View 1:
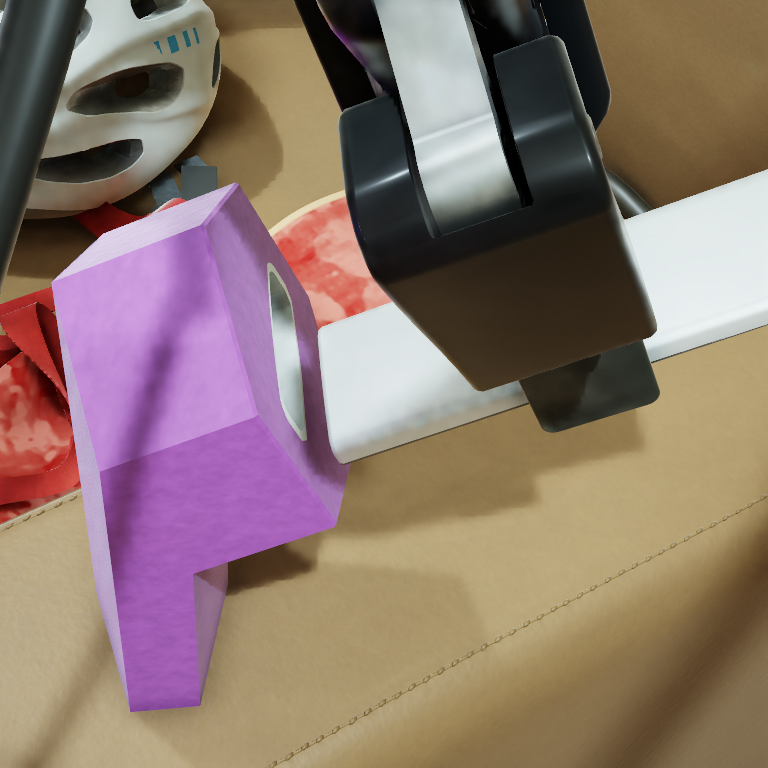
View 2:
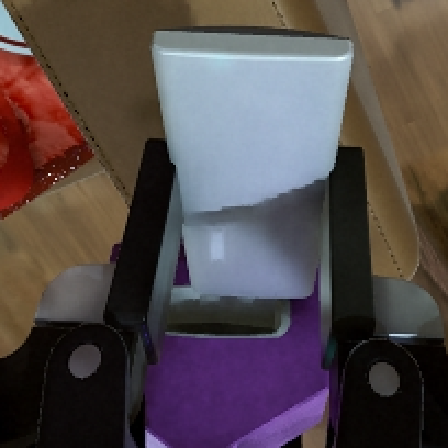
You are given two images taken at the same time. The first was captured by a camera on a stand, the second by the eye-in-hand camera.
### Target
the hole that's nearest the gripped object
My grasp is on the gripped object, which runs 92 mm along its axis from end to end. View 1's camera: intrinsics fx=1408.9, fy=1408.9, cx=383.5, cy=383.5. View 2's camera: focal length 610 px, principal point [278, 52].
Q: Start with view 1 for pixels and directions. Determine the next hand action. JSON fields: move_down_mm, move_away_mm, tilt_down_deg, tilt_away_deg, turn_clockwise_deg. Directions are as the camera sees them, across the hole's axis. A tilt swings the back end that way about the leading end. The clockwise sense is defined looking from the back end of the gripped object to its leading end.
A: {"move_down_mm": -11.0, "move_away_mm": 3.7, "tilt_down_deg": 0, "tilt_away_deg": 1, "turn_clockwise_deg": 0}
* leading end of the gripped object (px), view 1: [327, 395]
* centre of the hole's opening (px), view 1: [286, 348]
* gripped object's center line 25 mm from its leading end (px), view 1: [451, 353]
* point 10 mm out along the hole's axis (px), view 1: [334, 331]
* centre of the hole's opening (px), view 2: [212, 310]
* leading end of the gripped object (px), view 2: [252, 285]
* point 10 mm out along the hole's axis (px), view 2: [210, 294]
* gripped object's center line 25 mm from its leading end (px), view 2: [252, 240]
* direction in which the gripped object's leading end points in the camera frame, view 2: [-0.03, 0.70, 0.71]
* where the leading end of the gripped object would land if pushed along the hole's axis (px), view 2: [252, 293]
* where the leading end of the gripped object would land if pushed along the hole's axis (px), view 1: [301, 404]

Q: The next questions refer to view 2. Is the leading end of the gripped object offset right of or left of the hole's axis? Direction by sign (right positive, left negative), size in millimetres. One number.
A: 11.2

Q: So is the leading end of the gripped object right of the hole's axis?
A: yes
